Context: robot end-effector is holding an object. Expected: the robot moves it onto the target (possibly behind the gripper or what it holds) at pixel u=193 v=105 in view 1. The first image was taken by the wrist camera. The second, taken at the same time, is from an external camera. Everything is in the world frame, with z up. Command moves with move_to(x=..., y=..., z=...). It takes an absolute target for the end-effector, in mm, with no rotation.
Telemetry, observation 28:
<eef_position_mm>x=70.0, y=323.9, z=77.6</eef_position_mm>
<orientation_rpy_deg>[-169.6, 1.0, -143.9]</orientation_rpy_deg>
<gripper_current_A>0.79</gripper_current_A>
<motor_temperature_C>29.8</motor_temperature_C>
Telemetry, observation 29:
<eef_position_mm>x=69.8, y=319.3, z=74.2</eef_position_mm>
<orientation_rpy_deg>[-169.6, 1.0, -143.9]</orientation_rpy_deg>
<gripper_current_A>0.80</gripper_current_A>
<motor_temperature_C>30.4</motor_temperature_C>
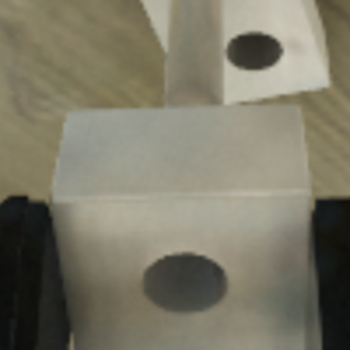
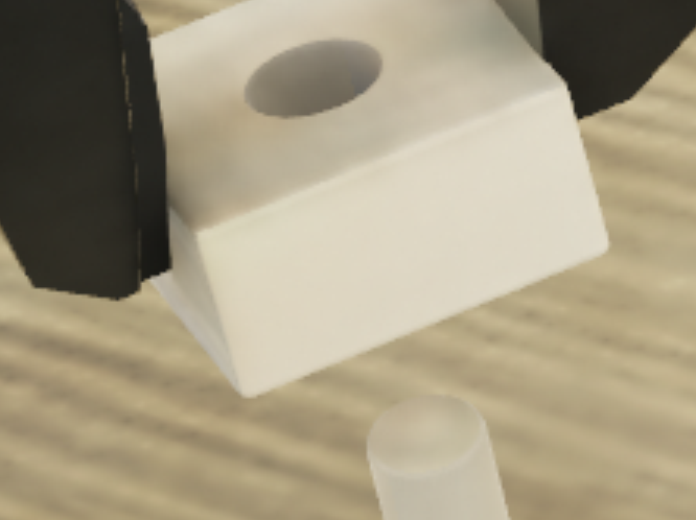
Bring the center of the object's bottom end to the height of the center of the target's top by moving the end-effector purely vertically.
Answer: move_to(x=69.8, y=319.3, z=58.0)

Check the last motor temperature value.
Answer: 30.4 C

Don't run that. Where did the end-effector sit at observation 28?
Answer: x=70.0, y=323.9, z=77.6

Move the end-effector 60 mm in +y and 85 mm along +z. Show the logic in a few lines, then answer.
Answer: Now at x=69.8, y=319.3, z=74.2
Move by x=0.0, y=60.0, z=85.0
x: 69.8 + 0.0 = 69.8
y: 319.3 + 60.0 = 379.3
z: 74.2 + 85.0 = 159.2
Final answer: move_to(x=69.8, y=379.3, z=159.2)
